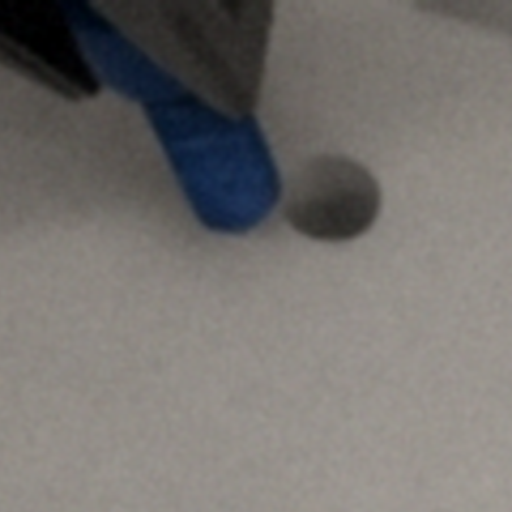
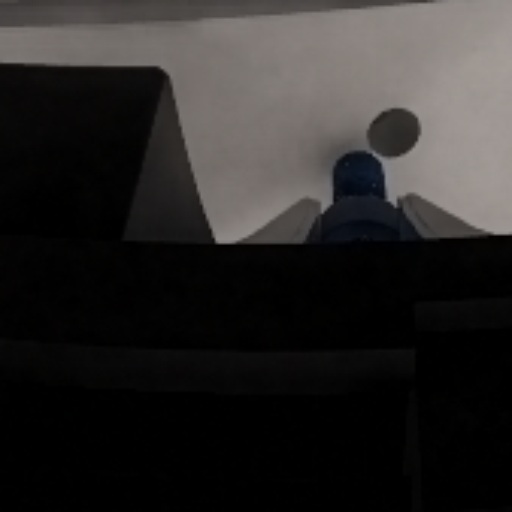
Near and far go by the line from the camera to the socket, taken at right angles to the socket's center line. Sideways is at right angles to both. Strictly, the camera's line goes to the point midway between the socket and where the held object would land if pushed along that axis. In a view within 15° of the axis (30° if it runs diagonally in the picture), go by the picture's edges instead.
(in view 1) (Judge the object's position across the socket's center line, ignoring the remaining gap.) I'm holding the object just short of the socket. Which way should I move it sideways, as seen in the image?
Right.
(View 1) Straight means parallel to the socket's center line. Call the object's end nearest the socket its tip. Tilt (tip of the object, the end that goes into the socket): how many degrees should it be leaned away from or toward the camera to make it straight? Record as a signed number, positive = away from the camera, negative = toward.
4.8°
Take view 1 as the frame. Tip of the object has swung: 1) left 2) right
2
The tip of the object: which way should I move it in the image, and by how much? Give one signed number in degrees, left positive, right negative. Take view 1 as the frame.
14.6°
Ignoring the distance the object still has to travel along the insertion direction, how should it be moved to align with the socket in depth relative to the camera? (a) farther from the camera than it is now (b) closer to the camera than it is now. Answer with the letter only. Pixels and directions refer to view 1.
a
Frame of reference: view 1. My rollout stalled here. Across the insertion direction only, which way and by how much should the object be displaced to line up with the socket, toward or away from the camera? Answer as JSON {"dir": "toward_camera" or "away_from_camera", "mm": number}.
{"dir": "away_from_camera", "mm": 2}
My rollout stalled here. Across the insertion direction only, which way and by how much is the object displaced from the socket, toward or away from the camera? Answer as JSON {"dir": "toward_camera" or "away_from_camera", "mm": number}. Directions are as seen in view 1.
{"dir": "toward_camera", "mm": 2}
